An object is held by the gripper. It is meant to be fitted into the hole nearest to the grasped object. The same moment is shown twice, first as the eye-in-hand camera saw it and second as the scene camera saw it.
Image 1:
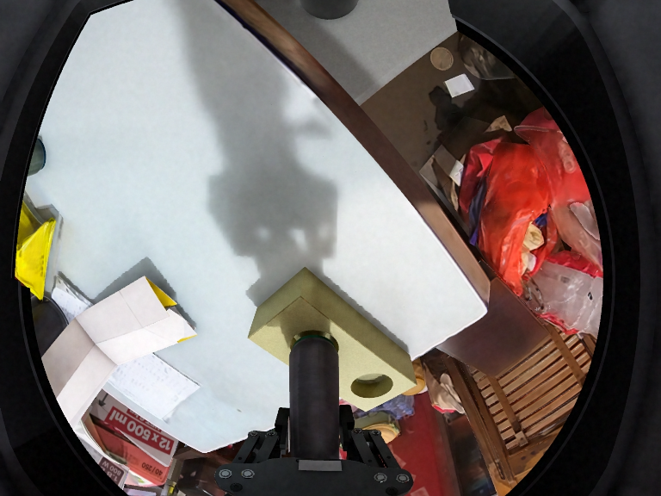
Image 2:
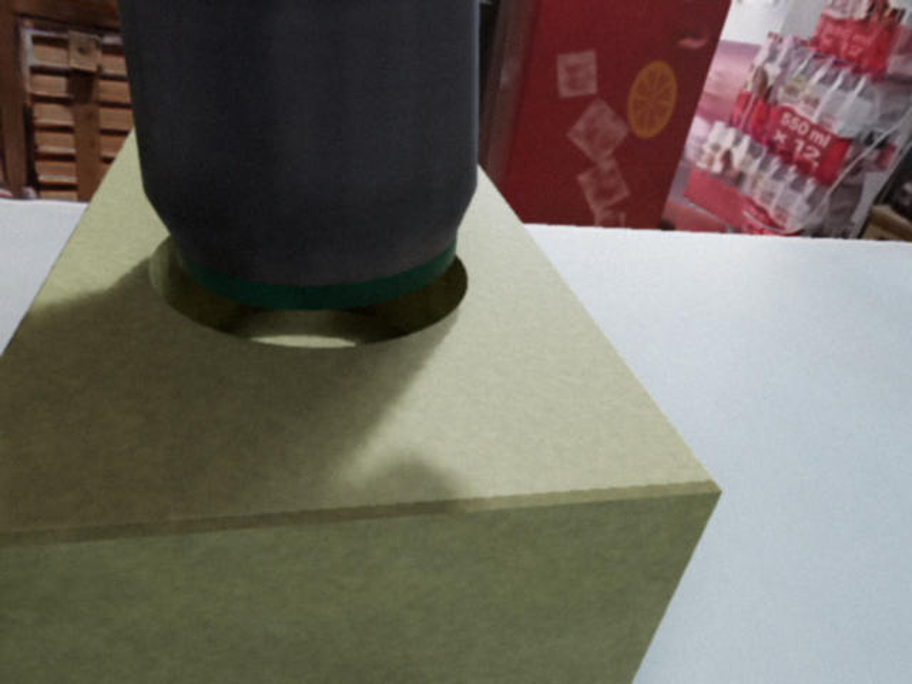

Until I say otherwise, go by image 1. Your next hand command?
Tilt the object's rear end 3° to the left and 4° away from the viewer, pivoting on its leading end. Shift the object 0.7 mm toward the viewer. Then guide it straight in.
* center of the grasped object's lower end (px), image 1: [313, 351]
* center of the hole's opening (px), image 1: [314, 347]
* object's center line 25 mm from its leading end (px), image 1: [314, 373]
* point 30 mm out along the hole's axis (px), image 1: [312, 376]
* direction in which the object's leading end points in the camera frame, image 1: [-0.05, -0.40, 0.91]
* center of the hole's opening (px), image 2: [316, 262]
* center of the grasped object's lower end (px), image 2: [321, 241]
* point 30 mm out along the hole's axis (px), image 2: [322, 7]
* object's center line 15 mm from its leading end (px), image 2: [314, 122]
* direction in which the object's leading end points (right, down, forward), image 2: [-0.05, 0.83, 0.55]
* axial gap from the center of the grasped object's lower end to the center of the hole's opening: 2.9 mm
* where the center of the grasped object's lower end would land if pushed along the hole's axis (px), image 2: [321, 261]
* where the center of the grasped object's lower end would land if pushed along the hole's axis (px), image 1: [314, 348]
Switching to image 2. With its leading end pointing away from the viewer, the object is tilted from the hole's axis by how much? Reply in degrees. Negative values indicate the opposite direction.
0
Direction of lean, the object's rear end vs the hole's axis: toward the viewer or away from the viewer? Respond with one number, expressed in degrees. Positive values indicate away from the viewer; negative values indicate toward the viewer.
0
